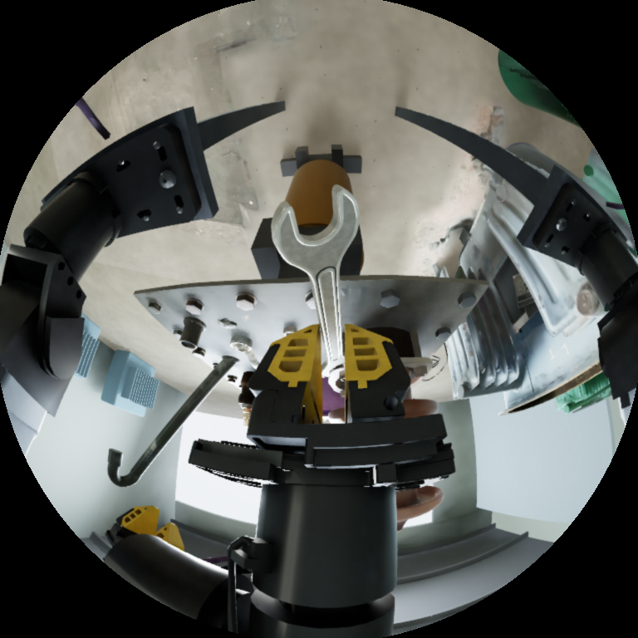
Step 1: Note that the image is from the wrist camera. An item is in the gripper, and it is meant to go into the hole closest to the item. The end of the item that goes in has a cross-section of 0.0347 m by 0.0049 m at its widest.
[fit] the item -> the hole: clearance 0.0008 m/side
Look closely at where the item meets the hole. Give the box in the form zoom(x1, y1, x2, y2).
zoom(240, 280, 400, 440)
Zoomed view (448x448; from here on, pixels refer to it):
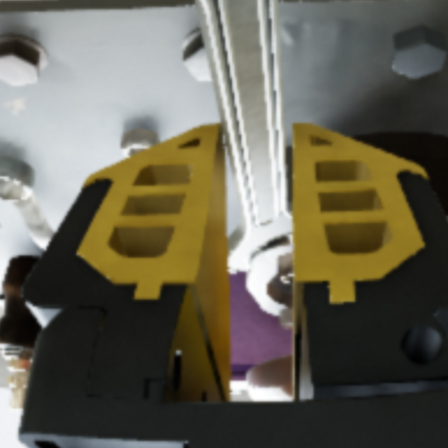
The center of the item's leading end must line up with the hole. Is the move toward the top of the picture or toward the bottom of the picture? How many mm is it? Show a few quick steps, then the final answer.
Leading end at [269, 251], hole at [257, 369]
Gap along the axis ≈ 140.9 mm
Pushed straight in, it lands at [270, 336]
Its miss has a component of 32.6 px toward the top of the picture
Scale that way ≈ 1.73 px/mm
Offset = 32.6 / 1.73 = 18.8 mm
Answer: down, 18.8 mm
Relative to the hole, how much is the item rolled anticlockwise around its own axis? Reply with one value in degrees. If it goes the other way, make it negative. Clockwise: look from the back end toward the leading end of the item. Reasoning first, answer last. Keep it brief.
Across its leading end, its midline runs from [238, 267] to [299, 236]
Matched to the hole, that would run from [234, 252] to [304, 251]
So it's rolled about 27° anticlockwise
Answer: 27
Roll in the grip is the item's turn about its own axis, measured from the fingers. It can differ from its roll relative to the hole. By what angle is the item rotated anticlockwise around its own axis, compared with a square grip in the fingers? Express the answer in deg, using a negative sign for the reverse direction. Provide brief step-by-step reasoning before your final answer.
Across its leading end, its midline runs from [238, 267] to [299, 236]
Square in the fingers, that would run from [234, 252] to [304, 250]
So it's rolled about 27° anticlockwise
Answer: 27
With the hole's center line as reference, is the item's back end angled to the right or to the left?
left
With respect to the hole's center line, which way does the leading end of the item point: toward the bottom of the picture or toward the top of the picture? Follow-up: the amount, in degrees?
up, 3°
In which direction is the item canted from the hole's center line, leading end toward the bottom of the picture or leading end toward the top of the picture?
up
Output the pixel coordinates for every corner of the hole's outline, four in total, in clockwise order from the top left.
[224, 363], [290, 364], [290, 375], [224, 375]
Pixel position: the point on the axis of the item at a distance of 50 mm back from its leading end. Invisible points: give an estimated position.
[263, 200]
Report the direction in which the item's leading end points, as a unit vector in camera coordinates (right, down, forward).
[0.11, 0.49, 0.86]
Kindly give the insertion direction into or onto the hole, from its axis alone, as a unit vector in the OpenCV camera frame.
[0.08, 0.55, 0.83]
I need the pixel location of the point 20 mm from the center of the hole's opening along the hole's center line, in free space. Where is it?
[256, 363]
